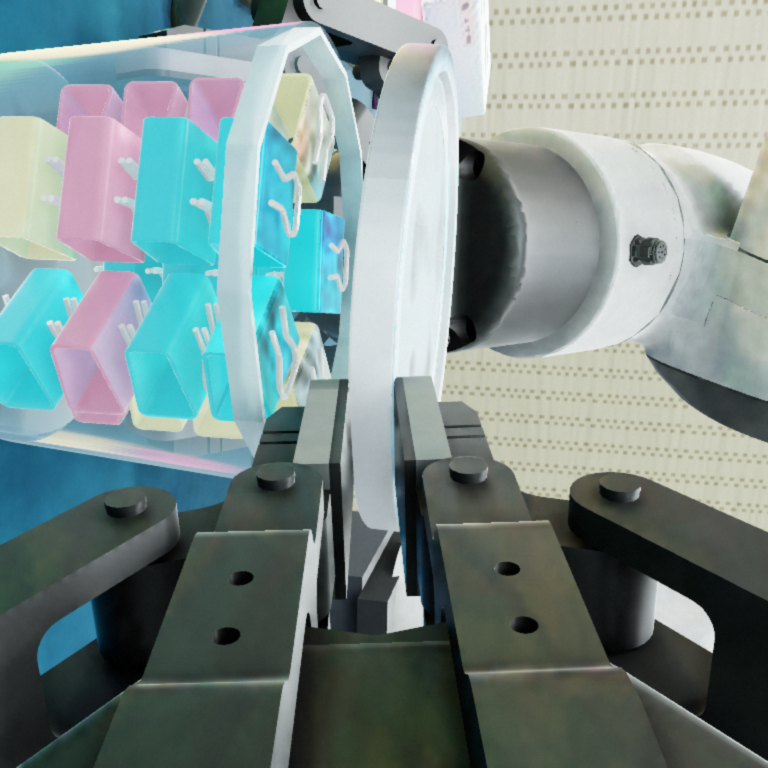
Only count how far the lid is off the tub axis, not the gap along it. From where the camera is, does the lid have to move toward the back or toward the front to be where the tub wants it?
front
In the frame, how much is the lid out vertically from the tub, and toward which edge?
5.8 mm, toward the bottom edge
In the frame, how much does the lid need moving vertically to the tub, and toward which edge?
5.8 mm, toward the top edge
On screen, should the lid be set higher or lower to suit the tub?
higher
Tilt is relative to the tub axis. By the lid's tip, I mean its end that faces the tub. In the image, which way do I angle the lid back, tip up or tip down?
Tip down
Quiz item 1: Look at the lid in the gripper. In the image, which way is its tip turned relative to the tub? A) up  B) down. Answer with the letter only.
A
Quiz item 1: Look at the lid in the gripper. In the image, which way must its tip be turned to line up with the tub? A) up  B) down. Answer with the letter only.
B
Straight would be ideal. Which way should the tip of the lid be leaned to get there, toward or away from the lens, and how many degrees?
Away from the lens, 2°
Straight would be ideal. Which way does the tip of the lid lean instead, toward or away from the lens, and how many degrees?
Toward the lens, 2°
